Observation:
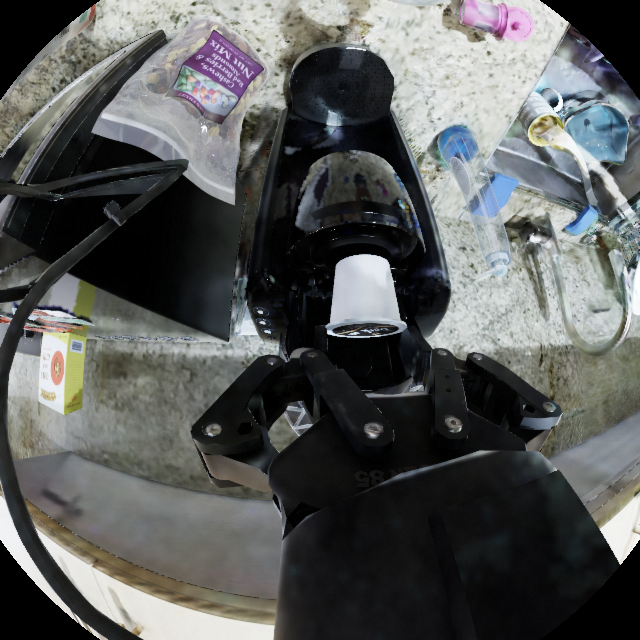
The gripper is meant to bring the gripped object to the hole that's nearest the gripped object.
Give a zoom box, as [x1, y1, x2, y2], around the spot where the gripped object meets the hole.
[270, 180, 430, 340]
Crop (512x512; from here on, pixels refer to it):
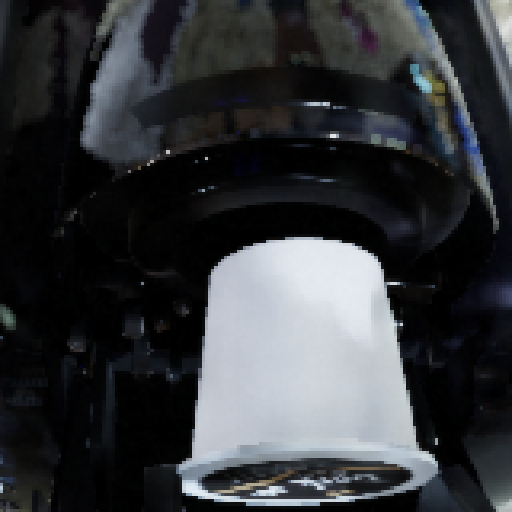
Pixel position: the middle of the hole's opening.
[279, 255]
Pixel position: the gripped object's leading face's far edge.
[297, 310]
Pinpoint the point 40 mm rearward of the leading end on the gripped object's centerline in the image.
[305, 466]
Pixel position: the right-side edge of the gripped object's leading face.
[382, 274]
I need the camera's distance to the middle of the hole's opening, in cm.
18.5 cm
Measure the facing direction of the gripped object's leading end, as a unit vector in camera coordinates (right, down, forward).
[0.00, -0.97, 0.23]
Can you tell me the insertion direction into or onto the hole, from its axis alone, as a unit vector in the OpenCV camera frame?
[-0.01, -0.97, 0.22]
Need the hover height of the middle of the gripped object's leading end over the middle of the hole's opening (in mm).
6.5 mm
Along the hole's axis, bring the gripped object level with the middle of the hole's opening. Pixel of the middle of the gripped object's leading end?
[294, 249]
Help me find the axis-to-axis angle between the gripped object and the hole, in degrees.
1°
